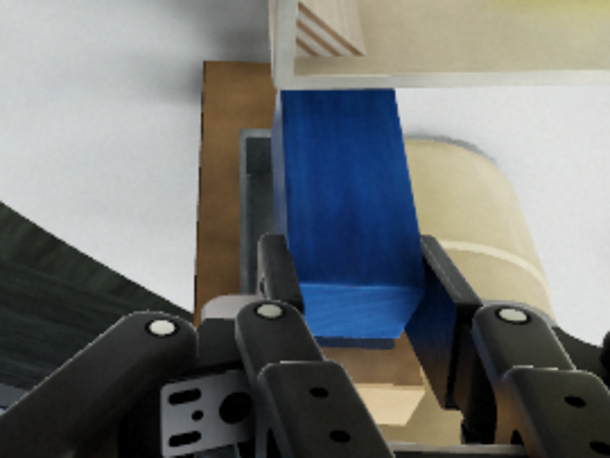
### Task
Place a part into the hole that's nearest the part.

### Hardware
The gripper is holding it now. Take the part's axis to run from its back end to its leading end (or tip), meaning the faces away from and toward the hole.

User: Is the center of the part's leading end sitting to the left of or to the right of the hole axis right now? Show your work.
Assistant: Leading end at (329, 228), hole at (307, 224)
Gap along the axis ≈ 4.2 mm
Pushed straight in, it lands at (326, 237)
Its miss has a component of 21.6 px to the right
Scale that way ≈ 3.78 px/mm
Offset = 21.6 / 3.78 = 5.7 mm
=> right
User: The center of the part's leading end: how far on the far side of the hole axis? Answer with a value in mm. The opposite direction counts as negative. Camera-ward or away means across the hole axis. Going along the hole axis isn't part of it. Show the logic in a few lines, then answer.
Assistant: Leading end at (329, 228), hole at (307, 224)
Gap along the axis ≈ 4.2 mm
Pushed straight in, it lands at (326, 237)
Its miss has a component of 7.1 px nearer to the camera
Scale that way ≈ 2.95 px/mm
Offset = 7.1 / 2.95 = 2.4 mm
=> -2.4
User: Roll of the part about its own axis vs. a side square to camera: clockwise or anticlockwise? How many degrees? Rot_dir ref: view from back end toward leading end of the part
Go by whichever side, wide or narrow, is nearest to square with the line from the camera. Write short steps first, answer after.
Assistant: Across its leading end, its midline runs from (274, 226) to (384, 229)
Square to the camera, that would run from (276, 211) to (383, 245)
So it's rolled about 19° anticlockwise
=> anticlockwise, 19°
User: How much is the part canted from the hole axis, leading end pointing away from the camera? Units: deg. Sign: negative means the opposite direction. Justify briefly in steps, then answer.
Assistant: If it were straight, the part would be seen about 38° from end-on
It's seen about 31° from end-on
Its back end leans 38 - 31 = 7° nearer to the camera, so its leading end points further from the camera
=> 7
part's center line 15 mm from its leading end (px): (338, 198)
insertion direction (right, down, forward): [-0.01, 0.68, 0.74]
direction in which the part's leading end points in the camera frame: [0.02, 0.58, 0.81]
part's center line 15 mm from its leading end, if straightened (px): (338, 192)
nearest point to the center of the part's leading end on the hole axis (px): (309, 215)
